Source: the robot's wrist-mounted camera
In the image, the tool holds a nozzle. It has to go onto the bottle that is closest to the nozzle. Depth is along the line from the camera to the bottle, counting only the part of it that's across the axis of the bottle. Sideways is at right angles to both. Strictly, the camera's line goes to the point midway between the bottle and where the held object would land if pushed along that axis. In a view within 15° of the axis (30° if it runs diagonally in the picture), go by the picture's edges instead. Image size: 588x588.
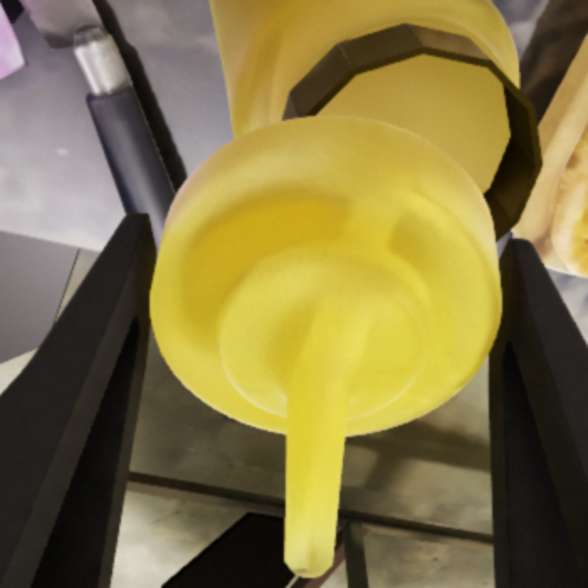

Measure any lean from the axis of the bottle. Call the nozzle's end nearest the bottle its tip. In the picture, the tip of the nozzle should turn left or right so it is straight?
left
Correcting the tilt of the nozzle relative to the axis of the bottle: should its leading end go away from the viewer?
yes
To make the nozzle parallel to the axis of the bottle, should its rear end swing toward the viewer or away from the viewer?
toward
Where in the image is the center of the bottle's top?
(415, 175)
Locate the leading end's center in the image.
(326, 256)
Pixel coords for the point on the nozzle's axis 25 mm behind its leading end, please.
(320, 374)
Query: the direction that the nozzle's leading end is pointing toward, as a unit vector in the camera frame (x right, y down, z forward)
[0.06, -0.62, 0.78]
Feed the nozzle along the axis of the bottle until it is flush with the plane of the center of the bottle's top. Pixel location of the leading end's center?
(306, 192)
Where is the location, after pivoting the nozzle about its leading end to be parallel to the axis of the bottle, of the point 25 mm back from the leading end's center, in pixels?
(356, 353)
